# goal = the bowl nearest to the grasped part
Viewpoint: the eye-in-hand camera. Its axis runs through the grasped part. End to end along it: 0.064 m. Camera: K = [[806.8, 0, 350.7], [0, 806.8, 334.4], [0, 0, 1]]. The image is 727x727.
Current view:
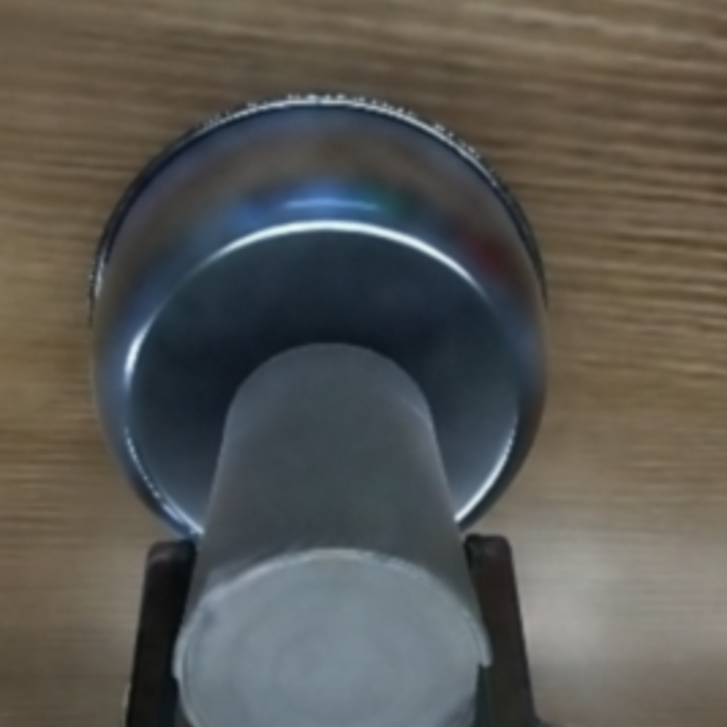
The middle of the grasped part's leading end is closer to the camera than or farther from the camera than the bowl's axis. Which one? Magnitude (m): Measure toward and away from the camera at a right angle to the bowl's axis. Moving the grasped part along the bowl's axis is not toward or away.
farther, 0.0035 m
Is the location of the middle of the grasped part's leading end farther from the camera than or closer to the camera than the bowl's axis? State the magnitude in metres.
farther, 0.0035 m
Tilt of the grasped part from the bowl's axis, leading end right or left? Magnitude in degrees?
right, 1°
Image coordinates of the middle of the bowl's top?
(325, 416)
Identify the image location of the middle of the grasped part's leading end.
(329, 436)
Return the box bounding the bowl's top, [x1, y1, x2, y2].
[118, 218, 525, 580]
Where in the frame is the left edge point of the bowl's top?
(120, 430)
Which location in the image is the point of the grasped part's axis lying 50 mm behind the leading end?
(332, 607)
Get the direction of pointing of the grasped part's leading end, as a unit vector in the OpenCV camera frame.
[-0.03, -0.39, 0.92]
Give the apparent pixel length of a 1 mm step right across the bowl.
4.8
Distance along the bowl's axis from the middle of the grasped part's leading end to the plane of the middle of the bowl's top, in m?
0.0023 m
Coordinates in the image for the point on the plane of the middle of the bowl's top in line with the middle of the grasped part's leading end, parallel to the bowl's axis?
(329, 431)
